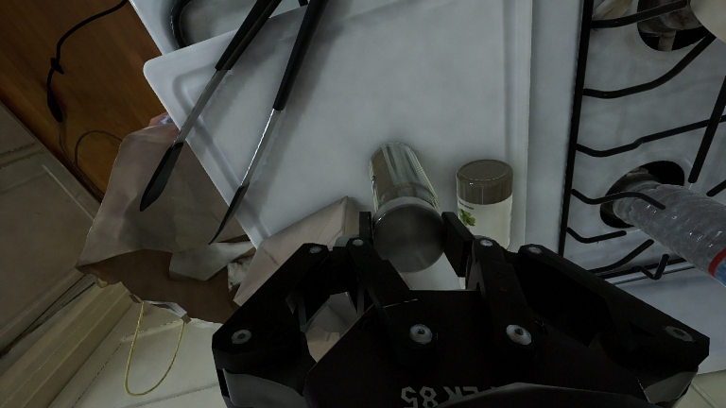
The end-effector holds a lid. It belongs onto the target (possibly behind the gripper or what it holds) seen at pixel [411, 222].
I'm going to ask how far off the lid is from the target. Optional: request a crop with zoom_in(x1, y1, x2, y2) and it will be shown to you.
zoom_in(360, 160, 510, 310)
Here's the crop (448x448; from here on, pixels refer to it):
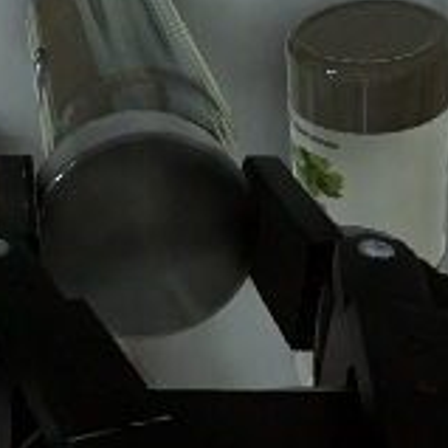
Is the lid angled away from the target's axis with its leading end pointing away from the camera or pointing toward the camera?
away
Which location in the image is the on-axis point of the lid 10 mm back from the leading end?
[143, 234]
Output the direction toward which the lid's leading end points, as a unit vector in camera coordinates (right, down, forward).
[-0.02, -0.31, 0.95]
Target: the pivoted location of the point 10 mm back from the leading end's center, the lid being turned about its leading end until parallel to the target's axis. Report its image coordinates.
[144, 244]
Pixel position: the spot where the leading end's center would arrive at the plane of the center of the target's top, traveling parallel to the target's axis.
[129, 193]
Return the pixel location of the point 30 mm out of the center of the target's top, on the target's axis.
[183, 282]
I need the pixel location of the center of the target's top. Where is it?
[152, 187]
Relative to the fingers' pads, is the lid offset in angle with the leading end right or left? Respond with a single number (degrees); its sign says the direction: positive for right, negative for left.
0
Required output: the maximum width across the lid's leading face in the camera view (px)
219 px
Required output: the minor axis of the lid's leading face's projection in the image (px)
197 px
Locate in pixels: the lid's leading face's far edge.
[164, 304]
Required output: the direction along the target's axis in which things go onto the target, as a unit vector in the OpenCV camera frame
[-0.04, -0.52, 0.85]
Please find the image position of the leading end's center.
[135, 213]
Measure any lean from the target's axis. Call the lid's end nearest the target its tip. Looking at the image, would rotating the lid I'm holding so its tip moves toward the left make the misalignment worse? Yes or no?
Yes
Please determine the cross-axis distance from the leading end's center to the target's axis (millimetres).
5 mm
